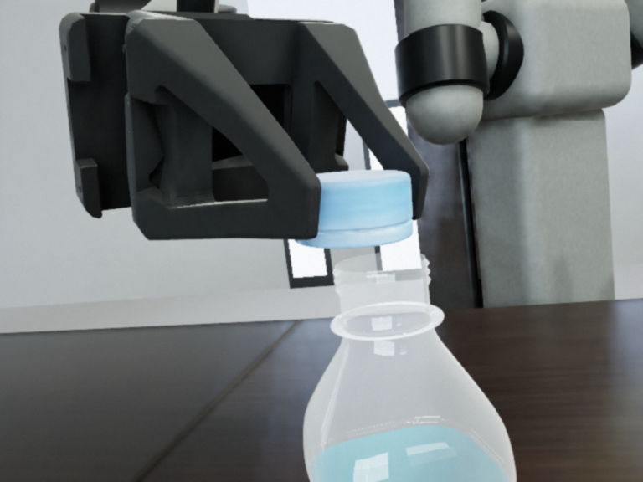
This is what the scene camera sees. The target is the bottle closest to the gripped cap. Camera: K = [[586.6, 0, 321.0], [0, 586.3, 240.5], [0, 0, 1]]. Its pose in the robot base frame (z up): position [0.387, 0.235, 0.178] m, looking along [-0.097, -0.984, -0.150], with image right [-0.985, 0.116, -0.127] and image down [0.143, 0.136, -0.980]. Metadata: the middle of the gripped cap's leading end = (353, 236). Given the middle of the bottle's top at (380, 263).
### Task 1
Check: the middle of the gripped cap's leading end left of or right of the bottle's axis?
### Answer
Left

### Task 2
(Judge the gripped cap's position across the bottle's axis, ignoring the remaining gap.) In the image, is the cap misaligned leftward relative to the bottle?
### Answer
Yes

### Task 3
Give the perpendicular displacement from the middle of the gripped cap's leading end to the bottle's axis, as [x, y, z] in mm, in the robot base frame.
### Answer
[-8.3, -10.7, 0.0]

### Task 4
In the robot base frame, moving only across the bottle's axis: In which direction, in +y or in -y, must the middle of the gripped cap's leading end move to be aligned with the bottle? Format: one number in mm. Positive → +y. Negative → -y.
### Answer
-10.7

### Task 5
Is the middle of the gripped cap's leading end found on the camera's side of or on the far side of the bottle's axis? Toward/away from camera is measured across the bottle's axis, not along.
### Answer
Camera's side

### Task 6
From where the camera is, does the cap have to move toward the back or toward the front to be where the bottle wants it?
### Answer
back

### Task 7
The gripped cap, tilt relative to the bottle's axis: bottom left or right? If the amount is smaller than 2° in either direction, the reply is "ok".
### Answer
Left

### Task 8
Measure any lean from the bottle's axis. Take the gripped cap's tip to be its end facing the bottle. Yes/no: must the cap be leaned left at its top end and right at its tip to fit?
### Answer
yes

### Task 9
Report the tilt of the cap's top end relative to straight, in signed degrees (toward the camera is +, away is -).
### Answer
+3°

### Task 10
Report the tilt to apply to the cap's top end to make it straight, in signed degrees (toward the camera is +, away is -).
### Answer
-3°

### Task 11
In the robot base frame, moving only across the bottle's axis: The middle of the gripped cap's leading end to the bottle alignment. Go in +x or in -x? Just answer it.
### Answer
-x

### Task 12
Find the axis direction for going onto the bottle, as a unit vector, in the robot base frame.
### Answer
[0.00, 0.00, -1.00]

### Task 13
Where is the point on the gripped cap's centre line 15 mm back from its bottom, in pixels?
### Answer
(349, 178)

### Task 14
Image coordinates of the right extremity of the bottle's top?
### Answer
(428, 257)

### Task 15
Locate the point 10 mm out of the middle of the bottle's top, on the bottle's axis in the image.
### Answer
(375, 228)

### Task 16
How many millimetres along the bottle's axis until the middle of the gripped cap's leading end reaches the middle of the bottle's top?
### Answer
10.3 mm

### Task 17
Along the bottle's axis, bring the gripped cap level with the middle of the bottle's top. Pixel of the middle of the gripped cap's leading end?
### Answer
(357, 275)

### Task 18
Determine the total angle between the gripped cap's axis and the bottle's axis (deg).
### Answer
4°
